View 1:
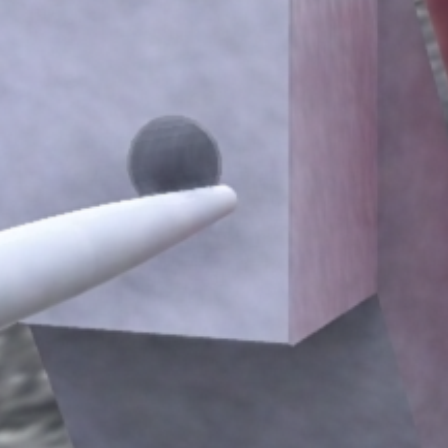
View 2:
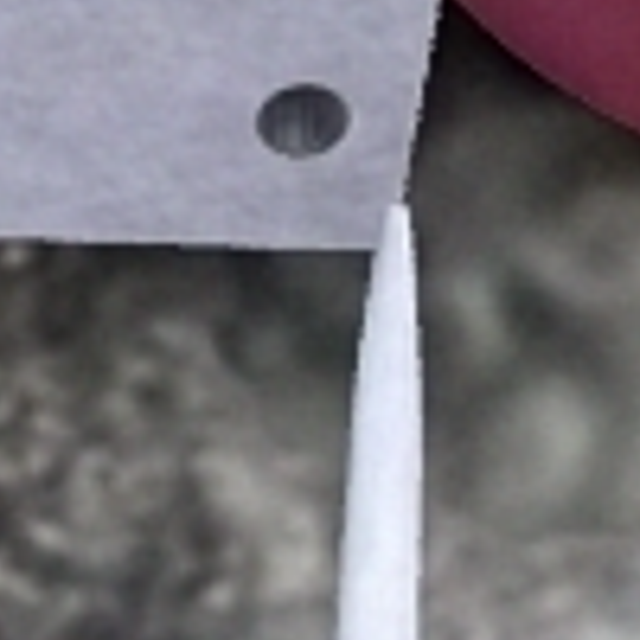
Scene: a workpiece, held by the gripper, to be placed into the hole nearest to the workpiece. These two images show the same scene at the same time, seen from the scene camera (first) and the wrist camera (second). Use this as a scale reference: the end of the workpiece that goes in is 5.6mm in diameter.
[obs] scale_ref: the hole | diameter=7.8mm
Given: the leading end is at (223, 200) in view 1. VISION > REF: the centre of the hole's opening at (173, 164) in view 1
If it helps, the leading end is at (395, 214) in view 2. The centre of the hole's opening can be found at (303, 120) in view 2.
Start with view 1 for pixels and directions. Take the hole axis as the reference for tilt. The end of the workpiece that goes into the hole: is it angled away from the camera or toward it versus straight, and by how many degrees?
Toward the camera, 8°
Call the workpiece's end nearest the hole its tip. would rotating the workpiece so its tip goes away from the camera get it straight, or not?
yes
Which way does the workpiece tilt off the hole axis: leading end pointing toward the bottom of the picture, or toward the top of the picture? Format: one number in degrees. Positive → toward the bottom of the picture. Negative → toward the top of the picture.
-2
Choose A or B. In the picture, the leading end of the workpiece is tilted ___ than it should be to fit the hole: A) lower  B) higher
B
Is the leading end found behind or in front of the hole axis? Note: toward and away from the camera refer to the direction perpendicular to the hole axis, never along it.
in front
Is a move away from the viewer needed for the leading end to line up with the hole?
yes
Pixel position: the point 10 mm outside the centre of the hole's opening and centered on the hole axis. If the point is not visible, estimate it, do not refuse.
(134, 172)
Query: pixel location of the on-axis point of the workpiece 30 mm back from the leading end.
(27, 269)
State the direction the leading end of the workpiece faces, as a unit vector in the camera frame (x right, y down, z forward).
[0.57, -0.11, 0.82]
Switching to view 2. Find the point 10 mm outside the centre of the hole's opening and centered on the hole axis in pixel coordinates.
(312, 193)
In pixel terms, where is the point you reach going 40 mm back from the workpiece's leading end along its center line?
(378, 581)
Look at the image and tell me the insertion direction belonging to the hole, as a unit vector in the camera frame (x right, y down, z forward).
[-0.11, -0.65, 0.75]
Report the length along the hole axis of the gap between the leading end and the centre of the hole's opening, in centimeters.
1.00 cm
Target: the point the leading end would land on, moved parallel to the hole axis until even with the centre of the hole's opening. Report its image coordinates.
(383, 141)
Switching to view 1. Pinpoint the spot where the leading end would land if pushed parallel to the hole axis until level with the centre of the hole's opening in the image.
(258, 189)
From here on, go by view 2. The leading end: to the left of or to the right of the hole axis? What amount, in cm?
right, 0.68 cm
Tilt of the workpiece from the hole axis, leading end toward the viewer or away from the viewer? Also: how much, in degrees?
toward, 2°
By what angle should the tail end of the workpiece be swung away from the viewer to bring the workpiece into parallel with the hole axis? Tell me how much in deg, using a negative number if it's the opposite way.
-2
